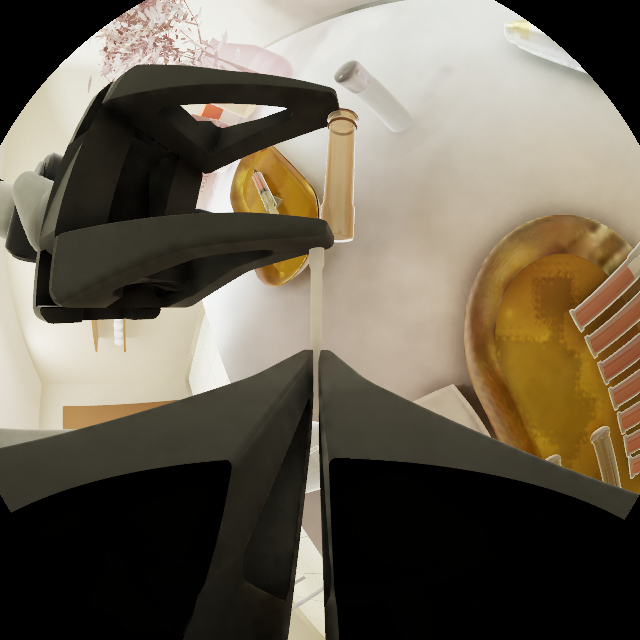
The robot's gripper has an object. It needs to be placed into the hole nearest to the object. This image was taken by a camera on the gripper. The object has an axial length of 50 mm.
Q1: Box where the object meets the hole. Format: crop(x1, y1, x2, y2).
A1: crop(210, 200, 380, 370)
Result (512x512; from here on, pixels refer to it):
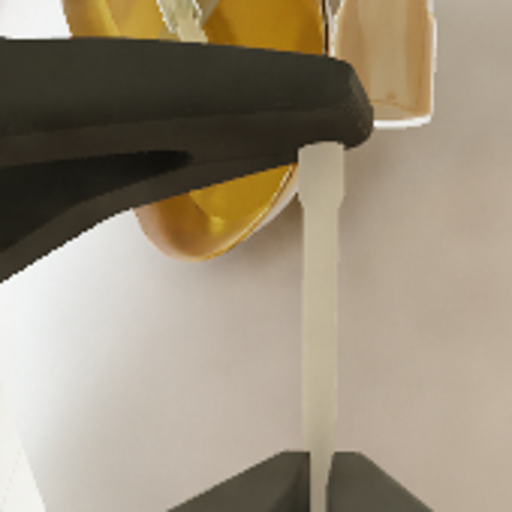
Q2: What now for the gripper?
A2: Tilt the object's back end 10° towards the camera, pivoting on its leading end. Move the object 5.0 mm right. Then push it straight in.
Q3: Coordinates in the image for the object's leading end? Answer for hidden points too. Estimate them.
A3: (321, 140)
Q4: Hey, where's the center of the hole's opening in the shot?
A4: (379, 112)
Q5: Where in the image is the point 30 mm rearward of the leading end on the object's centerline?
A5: (319, 462)
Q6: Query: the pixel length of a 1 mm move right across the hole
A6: 11.4
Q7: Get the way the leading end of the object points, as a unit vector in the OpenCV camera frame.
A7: [0.01, -0.97, -0.25]
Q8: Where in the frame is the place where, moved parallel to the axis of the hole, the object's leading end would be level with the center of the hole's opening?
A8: (322, 111)
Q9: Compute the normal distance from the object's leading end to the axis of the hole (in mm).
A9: 5.0 mm
